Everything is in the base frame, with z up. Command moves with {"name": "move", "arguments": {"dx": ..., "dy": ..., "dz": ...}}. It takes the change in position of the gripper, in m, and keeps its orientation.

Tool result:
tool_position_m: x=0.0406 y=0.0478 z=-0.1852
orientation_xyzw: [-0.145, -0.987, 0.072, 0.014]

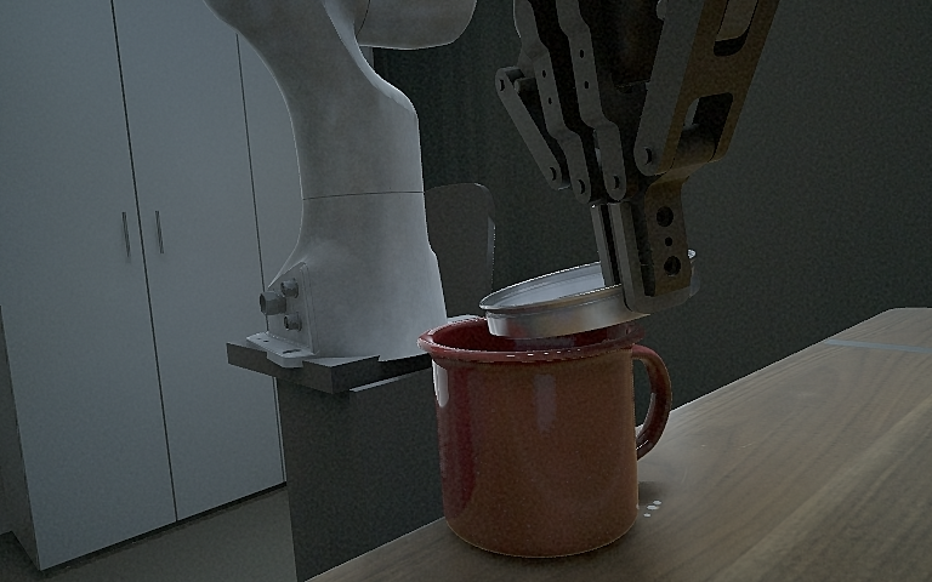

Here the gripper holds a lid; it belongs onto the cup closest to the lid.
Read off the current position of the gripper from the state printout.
x=0.0406 y=0.0478 z=-0.1852
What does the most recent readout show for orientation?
[-0.145, -0.987, 0.072, 0.014]
